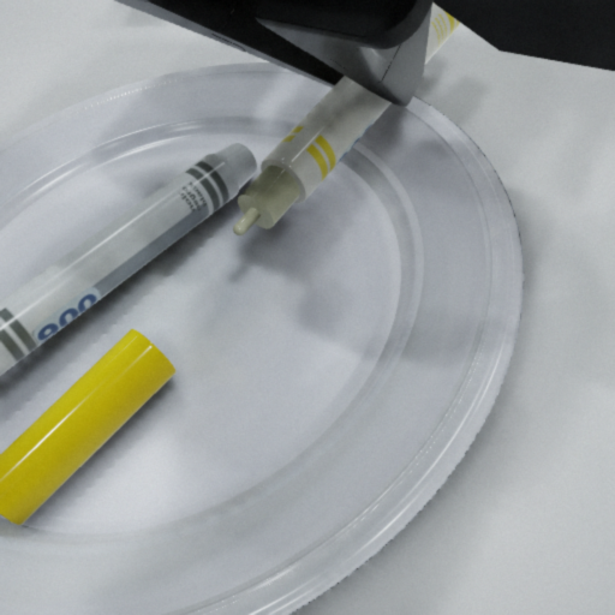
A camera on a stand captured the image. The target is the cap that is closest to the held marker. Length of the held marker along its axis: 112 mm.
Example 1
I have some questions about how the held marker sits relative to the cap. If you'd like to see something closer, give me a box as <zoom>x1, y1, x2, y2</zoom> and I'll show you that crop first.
<zoom>70, 180, 390, 500</zoom>
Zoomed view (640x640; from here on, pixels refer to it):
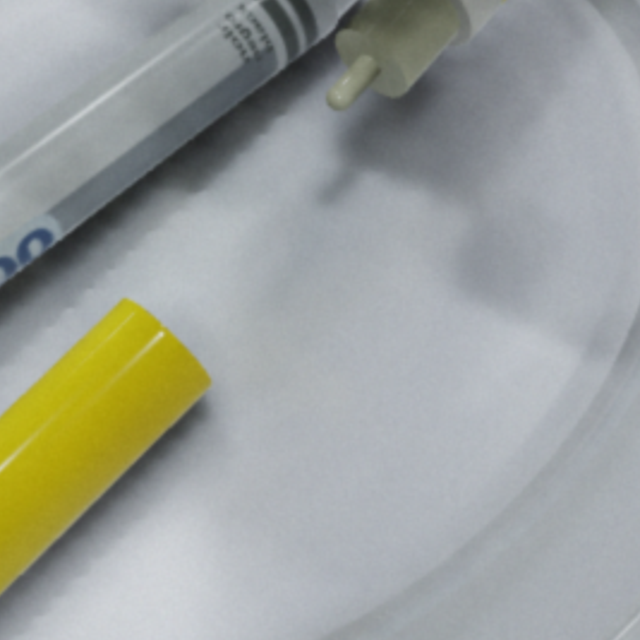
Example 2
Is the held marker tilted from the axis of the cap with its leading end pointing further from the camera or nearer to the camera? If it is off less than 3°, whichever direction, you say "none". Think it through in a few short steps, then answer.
Leading end at (331, 107)
10 mm back along its center line: (381, 52)
If it were straight, that would be at (387, 53)
The difference has a component of 2.6 px further from the camera
At about 3.19 px/mm, that's 2.6 / 3.19 = 0.8 mm
Its rear end leans asin(0.8 / 10) = 5° that way, so its leading end points nearer to the camera
Answer: Nearer
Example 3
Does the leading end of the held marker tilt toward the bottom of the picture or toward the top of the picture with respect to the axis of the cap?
Down
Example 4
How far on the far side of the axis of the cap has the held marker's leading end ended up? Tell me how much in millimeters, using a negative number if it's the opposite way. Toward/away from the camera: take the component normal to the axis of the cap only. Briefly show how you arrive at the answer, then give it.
Leading end at (331, 107), cap at (168, 341)
Gap along the axis ≈ 32.0 mm
Pushed straight in, it lands at (132, 295)
Its miss has a component of 8.3 px nearer to the camera
Scale that way ≈ 1.19 px/mm
Offset = 8.3 / 1.19 = 7.0 mm
Answer: -7.0
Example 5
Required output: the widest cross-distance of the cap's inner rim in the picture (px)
119 px
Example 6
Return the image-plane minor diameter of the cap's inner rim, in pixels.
16 px
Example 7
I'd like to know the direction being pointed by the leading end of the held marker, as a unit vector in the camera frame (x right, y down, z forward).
[-0.57, 0.72, -0.40]
